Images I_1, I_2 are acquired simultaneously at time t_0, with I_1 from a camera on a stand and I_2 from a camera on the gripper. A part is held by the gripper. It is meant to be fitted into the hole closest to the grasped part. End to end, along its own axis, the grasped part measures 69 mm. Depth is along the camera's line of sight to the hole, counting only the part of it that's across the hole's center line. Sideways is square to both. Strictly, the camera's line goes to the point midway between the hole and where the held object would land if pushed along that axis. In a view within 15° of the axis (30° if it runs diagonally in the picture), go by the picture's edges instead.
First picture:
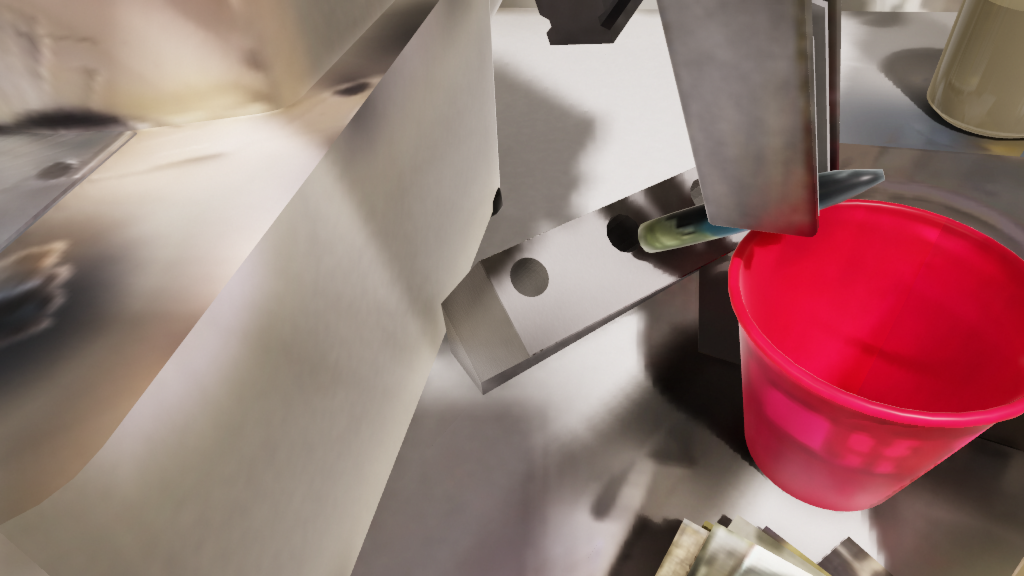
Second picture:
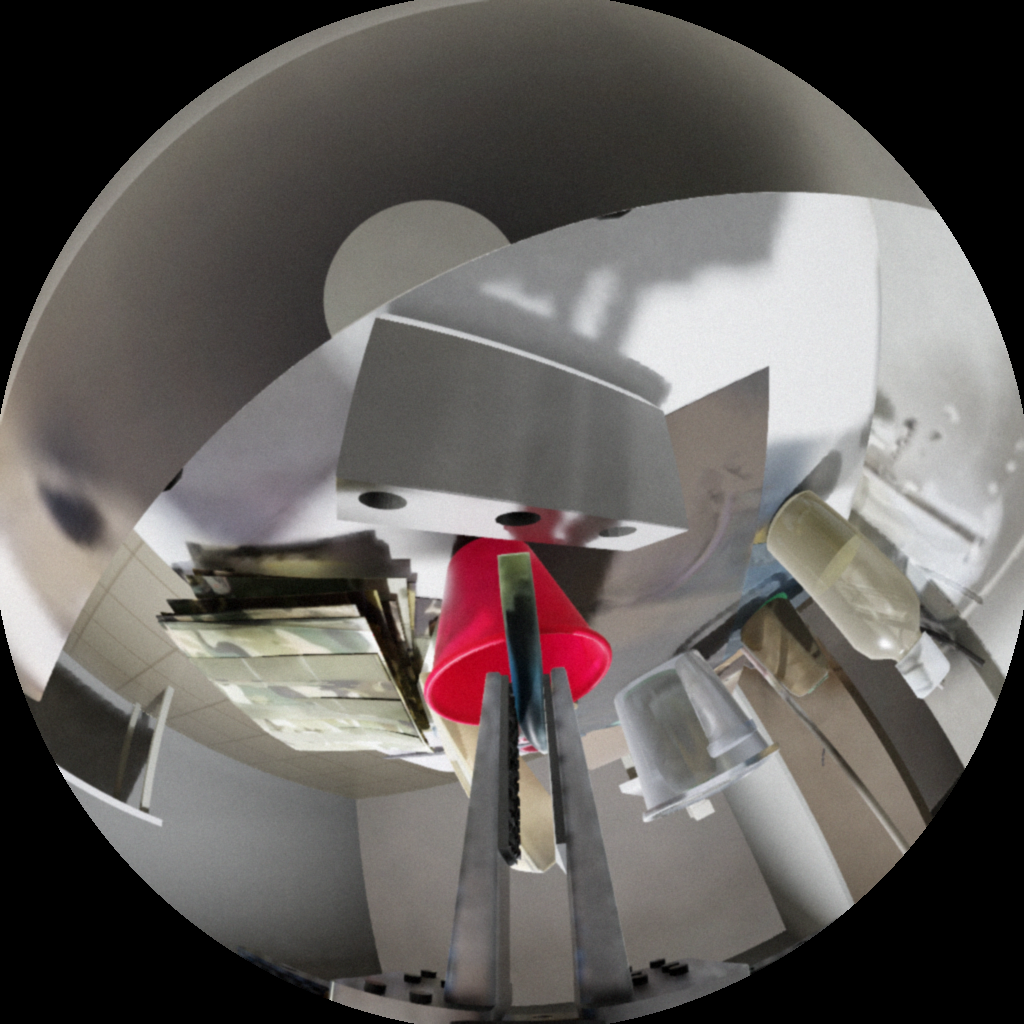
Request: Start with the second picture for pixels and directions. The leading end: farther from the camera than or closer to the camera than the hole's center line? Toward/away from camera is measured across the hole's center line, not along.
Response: Farther
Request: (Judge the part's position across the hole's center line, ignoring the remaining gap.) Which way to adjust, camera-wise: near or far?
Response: Near.
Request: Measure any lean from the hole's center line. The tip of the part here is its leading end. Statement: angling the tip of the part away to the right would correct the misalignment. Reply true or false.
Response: true
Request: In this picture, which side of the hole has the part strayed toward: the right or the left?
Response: It has strayed toward the left.
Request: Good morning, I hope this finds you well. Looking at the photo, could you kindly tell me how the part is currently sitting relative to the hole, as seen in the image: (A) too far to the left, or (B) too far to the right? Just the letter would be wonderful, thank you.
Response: A
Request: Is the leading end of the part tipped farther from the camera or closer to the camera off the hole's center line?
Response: Closer
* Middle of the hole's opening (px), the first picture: [624, 233]
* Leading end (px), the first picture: [648, 237]
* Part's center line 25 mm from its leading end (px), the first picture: [715, 219]
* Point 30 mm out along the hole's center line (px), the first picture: [674, 196]
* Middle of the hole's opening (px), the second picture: [517, 519]
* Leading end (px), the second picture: [513, 553]
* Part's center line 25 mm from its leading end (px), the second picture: [522, 637]
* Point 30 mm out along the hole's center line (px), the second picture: [521, 629]
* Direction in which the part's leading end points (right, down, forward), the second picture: [-0.11, -0.99, 0.04]
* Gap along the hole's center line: 8.6 mm
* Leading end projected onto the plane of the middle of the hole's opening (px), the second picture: [512, 525]
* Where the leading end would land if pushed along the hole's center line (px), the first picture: [634, 246]
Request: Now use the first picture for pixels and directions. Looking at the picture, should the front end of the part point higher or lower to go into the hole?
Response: lower
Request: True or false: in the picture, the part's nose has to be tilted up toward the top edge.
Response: False
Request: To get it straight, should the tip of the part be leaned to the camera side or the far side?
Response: Lean it 10° to the far side.
